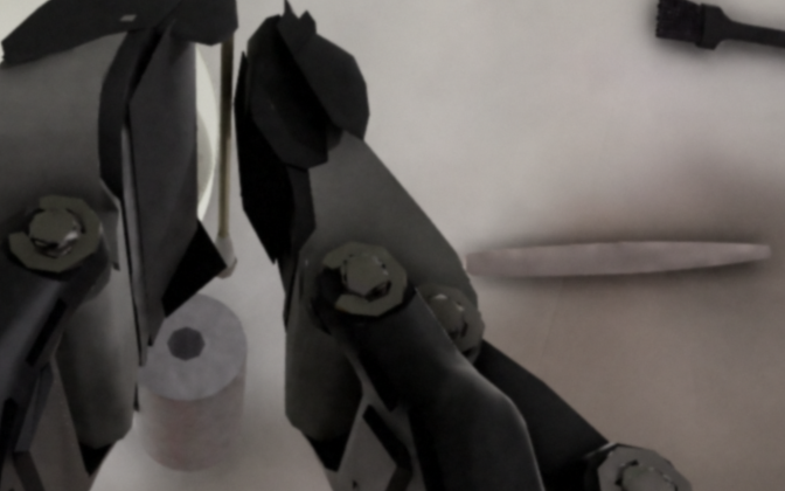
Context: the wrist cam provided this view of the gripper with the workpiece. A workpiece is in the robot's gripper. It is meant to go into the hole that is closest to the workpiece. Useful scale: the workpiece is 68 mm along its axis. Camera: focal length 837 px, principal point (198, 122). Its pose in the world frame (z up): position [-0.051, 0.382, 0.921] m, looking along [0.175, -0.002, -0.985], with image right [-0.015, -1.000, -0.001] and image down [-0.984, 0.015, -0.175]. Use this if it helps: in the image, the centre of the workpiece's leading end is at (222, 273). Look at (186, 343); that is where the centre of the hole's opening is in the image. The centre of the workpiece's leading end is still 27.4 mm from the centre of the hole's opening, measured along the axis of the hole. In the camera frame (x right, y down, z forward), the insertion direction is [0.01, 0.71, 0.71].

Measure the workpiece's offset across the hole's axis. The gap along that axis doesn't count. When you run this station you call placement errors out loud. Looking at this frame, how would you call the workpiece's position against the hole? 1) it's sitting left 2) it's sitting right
2
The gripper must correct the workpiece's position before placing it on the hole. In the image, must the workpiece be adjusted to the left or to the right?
To the left
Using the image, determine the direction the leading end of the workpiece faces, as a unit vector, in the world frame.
[-0.58, 0.00, -0.81]
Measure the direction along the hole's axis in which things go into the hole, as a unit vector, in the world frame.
[-0.57, 0.00, -0.82]
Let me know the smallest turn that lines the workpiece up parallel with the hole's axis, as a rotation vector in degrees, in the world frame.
[0, -1, 0]
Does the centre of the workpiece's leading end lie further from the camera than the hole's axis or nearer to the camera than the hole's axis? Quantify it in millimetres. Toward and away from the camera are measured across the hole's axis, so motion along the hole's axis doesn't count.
0.0 mm
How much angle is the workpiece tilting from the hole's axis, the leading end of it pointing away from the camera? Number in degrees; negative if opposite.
-0.9
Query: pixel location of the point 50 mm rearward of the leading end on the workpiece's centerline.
(226, 92)
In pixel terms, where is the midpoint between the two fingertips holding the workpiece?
(227, 48)
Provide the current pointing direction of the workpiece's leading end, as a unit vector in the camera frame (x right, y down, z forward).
[0.01, 0.72, 0.70]
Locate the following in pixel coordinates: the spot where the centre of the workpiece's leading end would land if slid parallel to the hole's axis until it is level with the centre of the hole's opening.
(221, 343)
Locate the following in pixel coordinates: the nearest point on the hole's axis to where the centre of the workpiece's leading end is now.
(183, 273)
